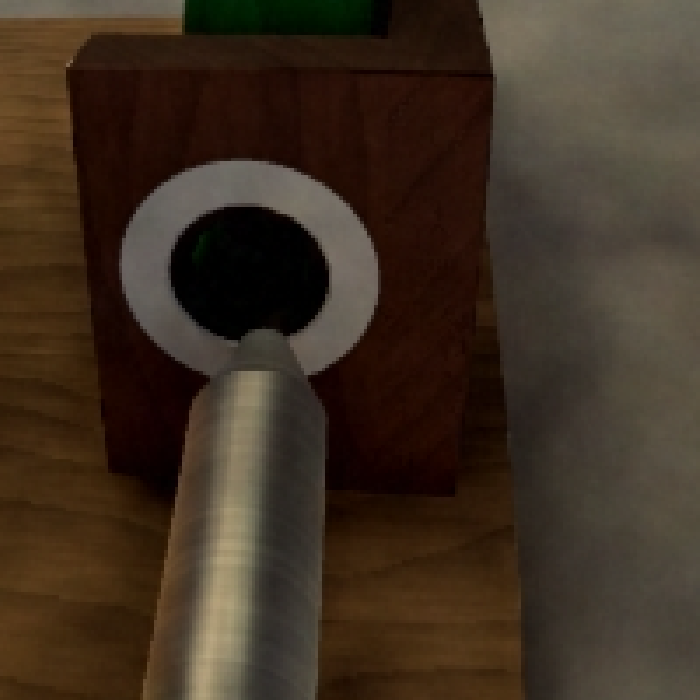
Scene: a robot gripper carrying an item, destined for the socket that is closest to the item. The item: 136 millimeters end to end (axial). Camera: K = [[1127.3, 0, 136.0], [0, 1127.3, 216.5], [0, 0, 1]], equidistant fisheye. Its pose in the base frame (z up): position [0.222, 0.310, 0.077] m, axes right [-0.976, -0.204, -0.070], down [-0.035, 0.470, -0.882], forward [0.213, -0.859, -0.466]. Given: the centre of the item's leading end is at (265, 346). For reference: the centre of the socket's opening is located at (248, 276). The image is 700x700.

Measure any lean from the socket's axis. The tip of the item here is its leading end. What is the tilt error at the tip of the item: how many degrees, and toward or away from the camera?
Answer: 4° toward the camera
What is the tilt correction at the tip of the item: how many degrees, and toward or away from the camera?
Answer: 4° away from the camera
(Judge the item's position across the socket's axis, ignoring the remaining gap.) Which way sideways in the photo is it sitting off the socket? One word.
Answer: right
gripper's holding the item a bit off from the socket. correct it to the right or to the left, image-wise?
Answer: to the left
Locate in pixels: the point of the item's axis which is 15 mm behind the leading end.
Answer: (250, 501)
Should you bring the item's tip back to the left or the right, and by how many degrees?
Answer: The right, 4°
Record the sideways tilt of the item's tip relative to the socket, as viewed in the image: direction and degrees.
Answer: Left, 4°
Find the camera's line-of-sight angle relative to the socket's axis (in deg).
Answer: 32
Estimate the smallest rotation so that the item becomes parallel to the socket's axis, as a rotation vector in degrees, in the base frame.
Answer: [4, 0, -3]
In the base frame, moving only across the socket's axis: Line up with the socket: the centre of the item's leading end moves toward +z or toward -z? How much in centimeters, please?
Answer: 0.14 cm -z
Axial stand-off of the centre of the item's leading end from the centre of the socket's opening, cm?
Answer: 1.15 cm
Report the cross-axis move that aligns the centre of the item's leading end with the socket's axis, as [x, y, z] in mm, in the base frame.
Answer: [2.6, 0.0, -1.4]
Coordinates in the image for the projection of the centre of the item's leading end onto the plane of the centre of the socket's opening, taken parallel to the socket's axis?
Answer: (280, 263)
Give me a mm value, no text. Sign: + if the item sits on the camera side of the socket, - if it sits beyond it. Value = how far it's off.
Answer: 1.9
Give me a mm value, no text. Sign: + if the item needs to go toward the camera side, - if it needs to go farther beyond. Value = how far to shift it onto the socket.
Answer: -1.9
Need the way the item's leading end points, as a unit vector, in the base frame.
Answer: [0.05, -1.00, 0.08]
